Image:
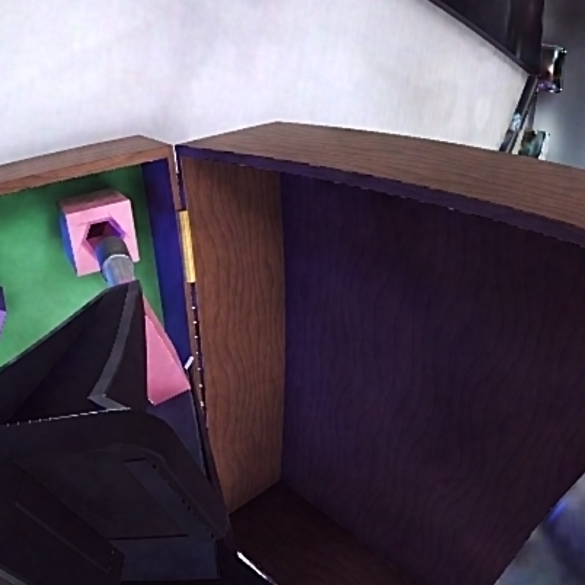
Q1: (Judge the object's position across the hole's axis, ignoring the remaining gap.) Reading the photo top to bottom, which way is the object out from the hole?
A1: Toward the top

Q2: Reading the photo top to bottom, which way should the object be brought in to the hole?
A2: Toward the bottom

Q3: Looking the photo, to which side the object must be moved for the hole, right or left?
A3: Right

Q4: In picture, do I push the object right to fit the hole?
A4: Yes

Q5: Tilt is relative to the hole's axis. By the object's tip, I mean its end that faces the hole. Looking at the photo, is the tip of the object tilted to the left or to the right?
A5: To the right.

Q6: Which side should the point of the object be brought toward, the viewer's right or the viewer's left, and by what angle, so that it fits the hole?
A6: The viewer's left, 5°

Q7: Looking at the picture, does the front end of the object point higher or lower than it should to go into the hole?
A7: higher

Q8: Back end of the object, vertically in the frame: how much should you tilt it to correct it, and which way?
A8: 10°, up
